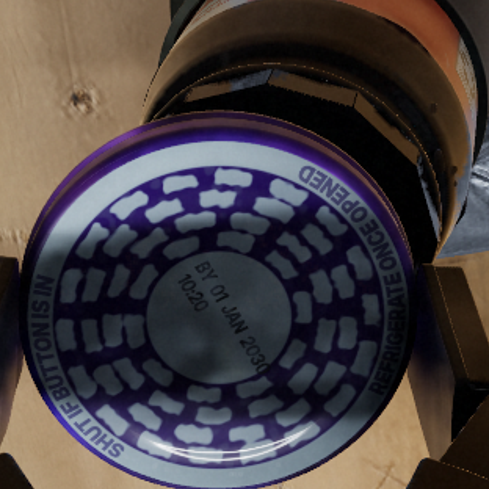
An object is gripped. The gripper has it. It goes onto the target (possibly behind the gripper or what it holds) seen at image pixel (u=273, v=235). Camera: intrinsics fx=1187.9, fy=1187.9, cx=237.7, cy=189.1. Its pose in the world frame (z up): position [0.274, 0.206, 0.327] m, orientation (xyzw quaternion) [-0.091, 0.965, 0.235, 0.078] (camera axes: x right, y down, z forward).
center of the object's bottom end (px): (218,299)
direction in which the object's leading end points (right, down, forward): [-0.03, -0.33, 0.94]
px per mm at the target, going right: 5.3
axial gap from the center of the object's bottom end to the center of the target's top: 24 mm
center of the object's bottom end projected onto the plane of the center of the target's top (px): (244,233)
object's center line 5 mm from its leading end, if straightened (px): (212,315)
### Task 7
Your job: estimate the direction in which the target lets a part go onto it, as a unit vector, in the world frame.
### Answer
[0.00, 0.00, -1.00]
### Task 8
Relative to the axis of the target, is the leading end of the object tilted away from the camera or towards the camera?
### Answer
away
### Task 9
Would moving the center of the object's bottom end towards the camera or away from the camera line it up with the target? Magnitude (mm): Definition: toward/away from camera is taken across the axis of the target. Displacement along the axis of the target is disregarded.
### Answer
2 mm towards
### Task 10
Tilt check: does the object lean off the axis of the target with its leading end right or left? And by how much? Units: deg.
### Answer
10° left
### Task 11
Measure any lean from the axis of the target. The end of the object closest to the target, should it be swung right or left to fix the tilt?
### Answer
It should be swung right.
